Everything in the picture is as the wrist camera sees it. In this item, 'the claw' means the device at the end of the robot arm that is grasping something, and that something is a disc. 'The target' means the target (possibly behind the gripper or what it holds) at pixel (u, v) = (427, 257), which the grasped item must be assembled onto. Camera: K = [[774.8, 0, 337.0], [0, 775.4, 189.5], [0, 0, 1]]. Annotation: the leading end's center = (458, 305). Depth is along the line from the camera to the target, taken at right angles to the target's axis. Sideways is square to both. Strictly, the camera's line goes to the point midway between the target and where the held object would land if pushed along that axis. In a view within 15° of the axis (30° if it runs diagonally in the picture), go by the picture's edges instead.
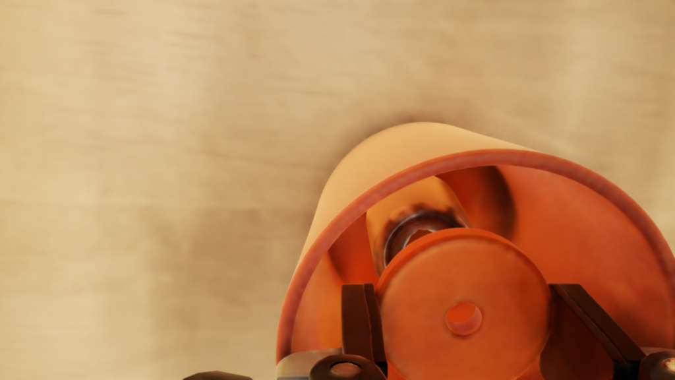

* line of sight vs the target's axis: 22°
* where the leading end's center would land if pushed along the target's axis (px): (438, 260)
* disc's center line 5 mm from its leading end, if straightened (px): (462, 315)
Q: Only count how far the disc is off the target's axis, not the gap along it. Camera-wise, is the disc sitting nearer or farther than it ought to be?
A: farther
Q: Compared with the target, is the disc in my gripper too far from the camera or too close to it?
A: It's too far from the camera.
